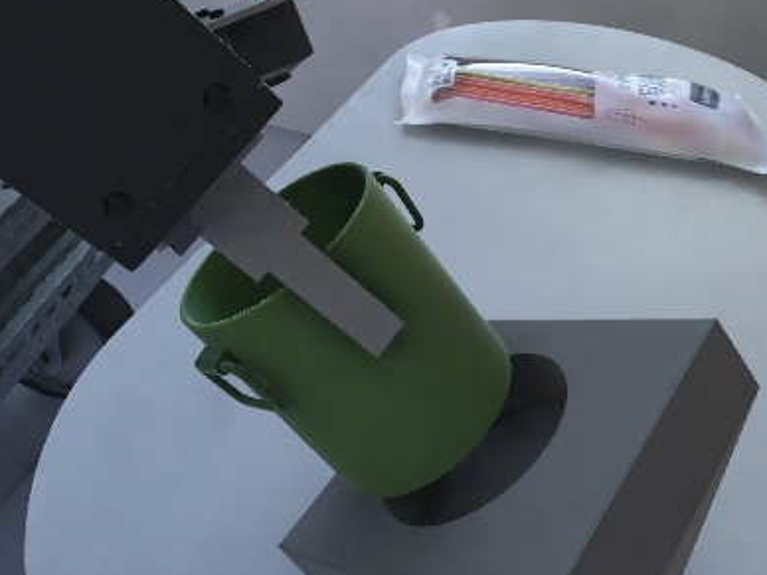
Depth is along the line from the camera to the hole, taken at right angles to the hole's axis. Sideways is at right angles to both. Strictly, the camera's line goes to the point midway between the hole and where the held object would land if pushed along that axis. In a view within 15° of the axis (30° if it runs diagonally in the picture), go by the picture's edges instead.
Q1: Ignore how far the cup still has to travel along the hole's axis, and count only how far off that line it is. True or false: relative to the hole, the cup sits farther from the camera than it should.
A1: True
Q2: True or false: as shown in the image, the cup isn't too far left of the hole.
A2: False
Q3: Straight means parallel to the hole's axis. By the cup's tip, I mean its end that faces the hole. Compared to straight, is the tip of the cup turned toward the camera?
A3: No
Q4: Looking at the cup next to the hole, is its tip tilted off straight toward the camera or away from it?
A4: Its tip is tilted off away from the camera.
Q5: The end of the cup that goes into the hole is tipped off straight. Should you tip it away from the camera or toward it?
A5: toward
